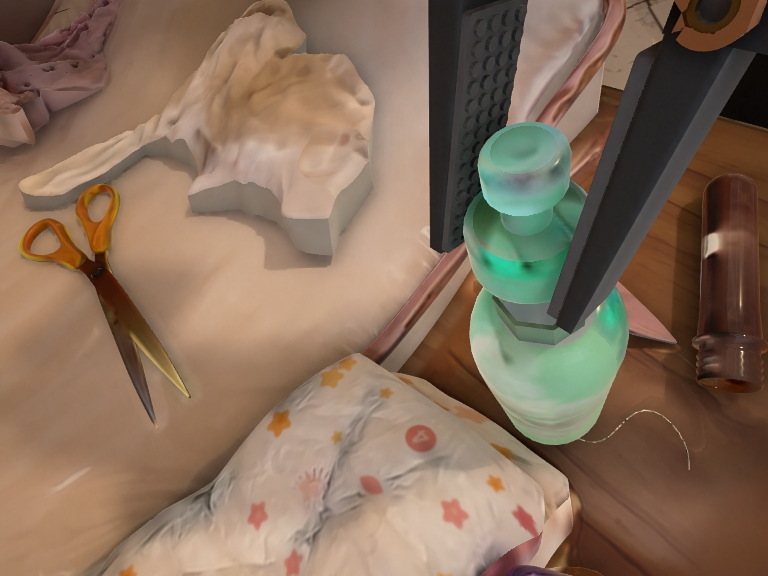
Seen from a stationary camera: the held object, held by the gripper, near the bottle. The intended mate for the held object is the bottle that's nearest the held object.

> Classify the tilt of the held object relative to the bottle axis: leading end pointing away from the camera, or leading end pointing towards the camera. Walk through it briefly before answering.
If it were straight, the held object would be seen about 28° from end-on
It's seen about 32° from end-on
Its upper end leans 32 - 28 = 4° away from the camera, so its leading end points towards the camera
=> towards
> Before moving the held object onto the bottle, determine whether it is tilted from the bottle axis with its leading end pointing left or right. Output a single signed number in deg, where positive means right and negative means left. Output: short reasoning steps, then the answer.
Leading end at (528, 253)
30 mm back along its center line: (524, 186)
If it were straight, that would be at (520, 193)
The difference has a component of 5.2 px right
At about 4.48 px/mm, that's 5.2 / 4.48 = 1.2 mm
Its upper end leans asin(1.2 / 30) = 2° that way, so its leading end points left
=> -2
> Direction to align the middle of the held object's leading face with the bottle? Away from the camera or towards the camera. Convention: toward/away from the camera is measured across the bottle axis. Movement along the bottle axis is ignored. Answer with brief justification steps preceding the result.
Leading end at (528, 253), bottle at (539, 286)
Gap along the axis ≈ 6.1 mm
Pushed straight on, it lands at (529, 262)
Its miss has a component of 24.8 px away from the camera
Scale that way ≈ 3.02 px/mm
Offset = 24.8 / 3.02 = 8.2 mm
=> towards
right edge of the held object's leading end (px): (591, 245)
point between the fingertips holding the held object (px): (516, 264)
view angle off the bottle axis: 24 degrees
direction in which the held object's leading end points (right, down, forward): [0.30, 0.46, 0.83]
